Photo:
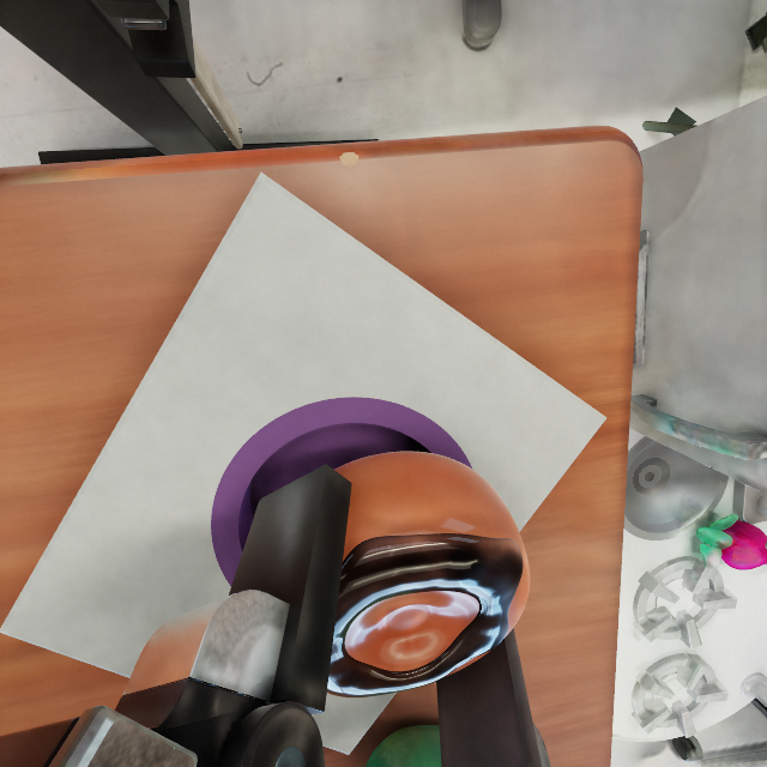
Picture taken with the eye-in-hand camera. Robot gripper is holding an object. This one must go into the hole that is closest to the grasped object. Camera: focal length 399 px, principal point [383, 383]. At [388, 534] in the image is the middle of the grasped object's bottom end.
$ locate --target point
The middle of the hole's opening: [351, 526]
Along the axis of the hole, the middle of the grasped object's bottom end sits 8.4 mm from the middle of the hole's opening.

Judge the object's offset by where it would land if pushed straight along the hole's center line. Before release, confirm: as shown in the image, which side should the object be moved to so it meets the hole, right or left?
Left
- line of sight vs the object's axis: 51°
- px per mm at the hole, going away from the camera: 3.1
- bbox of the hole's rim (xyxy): [238, 423, 457, 617]
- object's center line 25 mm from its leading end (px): [410, 630]
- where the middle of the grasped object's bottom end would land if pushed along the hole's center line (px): [384, 516]
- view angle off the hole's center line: 33°

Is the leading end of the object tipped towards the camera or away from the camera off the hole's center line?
towards

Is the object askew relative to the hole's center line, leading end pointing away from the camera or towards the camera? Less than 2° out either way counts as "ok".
towards

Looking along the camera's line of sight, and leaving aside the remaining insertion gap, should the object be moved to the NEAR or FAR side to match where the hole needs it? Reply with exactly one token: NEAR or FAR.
FAR

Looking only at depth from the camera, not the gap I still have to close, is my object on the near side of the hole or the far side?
It's on the near side.
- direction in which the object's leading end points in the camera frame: [-0.17, -0.49, 0.86]
